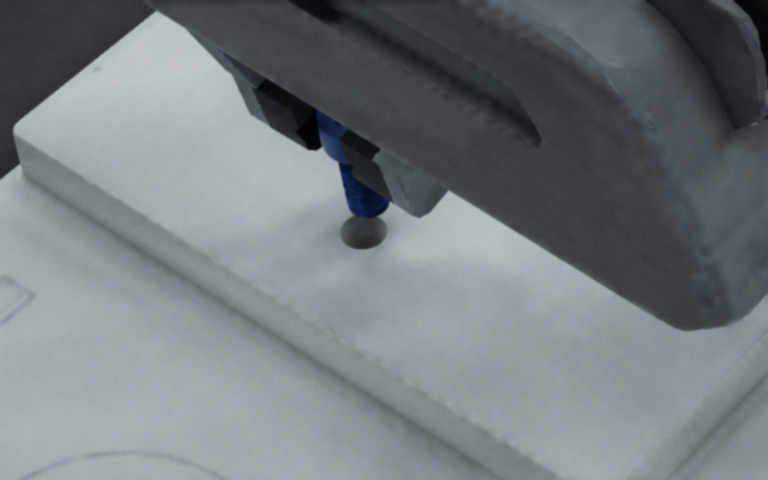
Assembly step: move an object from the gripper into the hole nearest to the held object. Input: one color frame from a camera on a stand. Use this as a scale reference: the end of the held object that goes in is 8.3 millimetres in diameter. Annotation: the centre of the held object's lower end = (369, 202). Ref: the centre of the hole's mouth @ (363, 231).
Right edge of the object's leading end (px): (390, 199)
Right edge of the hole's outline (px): (386, 228)
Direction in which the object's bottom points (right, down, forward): [0.11, 0.56, 0.82]
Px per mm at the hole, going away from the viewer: 3.9
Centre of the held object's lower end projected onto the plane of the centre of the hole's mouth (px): (371, 224)
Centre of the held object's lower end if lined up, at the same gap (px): (360, 208)
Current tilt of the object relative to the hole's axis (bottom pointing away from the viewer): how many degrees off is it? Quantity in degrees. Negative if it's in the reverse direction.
7
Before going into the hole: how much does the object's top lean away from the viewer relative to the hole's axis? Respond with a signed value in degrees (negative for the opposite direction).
-7
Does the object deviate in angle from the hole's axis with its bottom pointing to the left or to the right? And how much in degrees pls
Right, 3°
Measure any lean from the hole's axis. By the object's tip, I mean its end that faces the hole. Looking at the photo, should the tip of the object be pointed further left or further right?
It should be pointed further left.
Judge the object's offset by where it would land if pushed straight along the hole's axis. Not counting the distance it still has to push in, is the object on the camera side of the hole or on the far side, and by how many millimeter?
On the far side, 1.4 mm.
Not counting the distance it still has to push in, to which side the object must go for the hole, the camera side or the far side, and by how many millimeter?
To the camera side, 1.4 mm.
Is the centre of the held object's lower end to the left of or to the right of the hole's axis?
Right
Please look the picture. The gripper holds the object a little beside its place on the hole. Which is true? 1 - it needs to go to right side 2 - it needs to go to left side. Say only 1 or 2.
2
